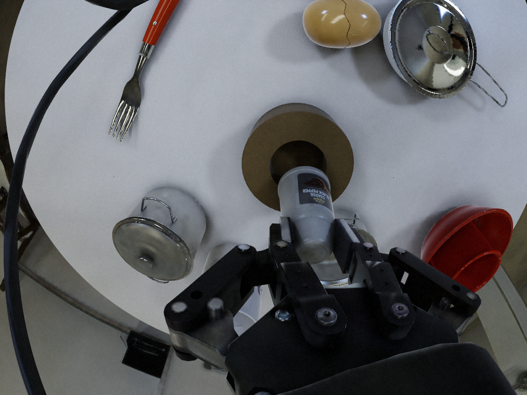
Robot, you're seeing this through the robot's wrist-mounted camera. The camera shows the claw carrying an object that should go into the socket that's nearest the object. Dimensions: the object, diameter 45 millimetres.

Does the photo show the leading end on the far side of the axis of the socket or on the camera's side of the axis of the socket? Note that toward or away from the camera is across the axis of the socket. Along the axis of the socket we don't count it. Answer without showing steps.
Far side
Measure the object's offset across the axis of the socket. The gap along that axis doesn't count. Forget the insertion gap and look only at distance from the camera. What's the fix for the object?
Move it toward the camera.
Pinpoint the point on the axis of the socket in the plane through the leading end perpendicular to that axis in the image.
(298, 170)
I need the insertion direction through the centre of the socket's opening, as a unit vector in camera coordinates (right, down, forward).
[0.07, -0.53, 0.85]
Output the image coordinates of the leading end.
(303, 187)
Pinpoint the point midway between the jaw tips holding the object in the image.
(309, 230)
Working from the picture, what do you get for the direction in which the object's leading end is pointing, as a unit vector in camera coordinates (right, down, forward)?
[0.05, -0.63, 0.78]
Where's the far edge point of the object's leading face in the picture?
(306, 207)
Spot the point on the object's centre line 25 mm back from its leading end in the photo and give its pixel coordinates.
(306, 206)
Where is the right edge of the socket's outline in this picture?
(326, 164)
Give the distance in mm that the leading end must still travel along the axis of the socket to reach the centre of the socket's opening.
5 mm
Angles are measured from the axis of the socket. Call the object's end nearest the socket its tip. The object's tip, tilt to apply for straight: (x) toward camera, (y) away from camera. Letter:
y
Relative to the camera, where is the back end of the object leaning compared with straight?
Away from the camera
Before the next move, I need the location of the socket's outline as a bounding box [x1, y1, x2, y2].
[269, 140, 326, 192]
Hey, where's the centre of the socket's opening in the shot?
(298, 167)
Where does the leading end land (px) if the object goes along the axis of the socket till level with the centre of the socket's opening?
(303, 184)
